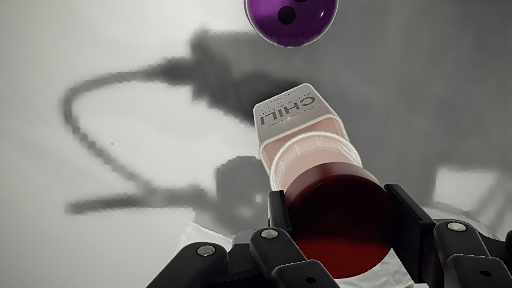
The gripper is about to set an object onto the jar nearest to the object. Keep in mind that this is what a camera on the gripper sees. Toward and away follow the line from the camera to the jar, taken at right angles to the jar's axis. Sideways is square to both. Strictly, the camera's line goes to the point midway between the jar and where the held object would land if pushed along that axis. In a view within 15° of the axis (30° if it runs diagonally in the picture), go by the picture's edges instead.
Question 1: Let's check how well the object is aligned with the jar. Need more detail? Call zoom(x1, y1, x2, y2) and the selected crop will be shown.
zoom(220, 88, 420, 288)
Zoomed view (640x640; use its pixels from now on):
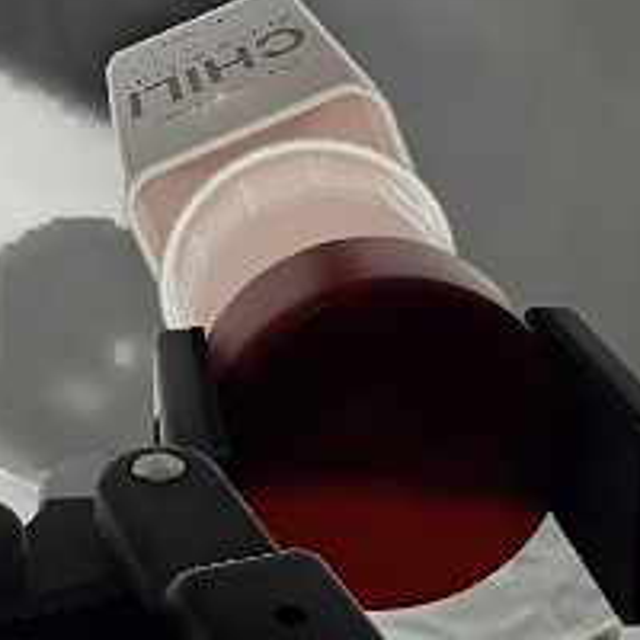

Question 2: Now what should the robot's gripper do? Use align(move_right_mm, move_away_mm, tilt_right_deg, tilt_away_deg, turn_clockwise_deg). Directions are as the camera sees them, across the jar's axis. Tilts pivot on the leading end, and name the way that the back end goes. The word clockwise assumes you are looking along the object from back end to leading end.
align(-0.2, -7.7, 0, 3, 0)

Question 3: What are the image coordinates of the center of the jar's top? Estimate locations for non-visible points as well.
(325, 320)

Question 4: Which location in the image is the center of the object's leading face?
(363, 400)

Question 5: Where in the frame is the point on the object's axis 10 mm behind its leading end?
(380, 436)

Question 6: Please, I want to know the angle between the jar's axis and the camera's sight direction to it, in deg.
27

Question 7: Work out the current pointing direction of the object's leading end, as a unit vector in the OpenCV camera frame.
[-0.02, -0.27, 0.96]

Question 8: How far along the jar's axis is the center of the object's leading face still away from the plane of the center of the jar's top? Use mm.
8.9 mm

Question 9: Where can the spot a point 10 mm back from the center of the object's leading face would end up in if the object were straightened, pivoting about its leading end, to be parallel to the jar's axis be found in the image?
(381, 440)

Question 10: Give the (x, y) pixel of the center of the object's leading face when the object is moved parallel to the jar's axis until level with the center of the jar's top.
(348, 367)

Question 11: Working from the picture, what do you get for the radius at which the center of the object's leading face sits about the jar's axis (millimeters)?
7.7
